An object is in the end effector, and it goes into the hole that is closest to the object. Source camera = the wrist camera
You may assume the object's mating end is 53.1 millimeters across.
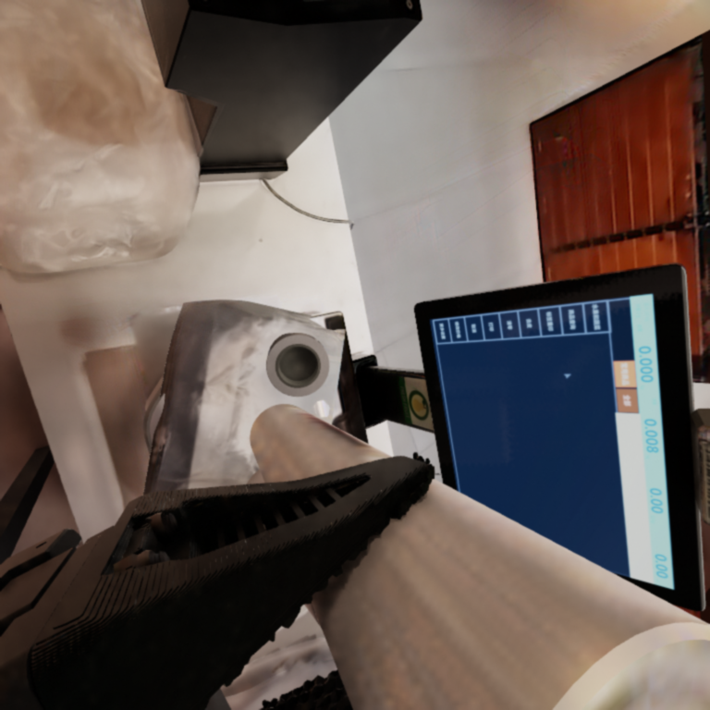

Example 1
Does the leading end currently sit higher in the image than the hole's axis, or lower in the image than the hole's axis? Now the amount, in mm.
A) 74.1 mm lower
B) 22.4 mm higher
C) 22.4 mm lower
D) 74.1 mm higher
C
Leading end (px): [282, 435]

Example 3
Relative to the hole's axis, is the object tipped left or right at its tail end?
Right

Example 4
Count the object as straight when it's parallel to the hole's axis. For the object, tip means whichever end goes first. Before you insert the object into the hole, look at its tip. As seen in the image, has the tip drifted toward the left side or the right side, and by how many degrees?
The left side, 11 degrees

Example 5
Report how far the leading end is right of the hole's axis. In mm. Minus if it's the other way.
-13.7

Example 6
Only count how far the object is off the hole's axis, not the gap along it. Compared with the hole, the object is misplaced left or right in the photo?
Left
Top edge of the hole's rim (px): [297, 346]

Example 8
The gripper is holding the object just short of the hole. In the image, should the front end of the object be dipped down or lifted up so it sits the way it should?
up

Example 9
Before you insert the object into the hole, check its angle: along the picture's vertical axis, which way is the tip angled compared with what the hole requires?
Down
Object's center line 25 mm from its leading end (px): [287, 440]
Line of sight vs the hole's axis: 9 deg
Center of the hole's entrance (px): [298, 366]
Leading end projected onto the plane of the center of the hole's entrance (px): [288, 382]
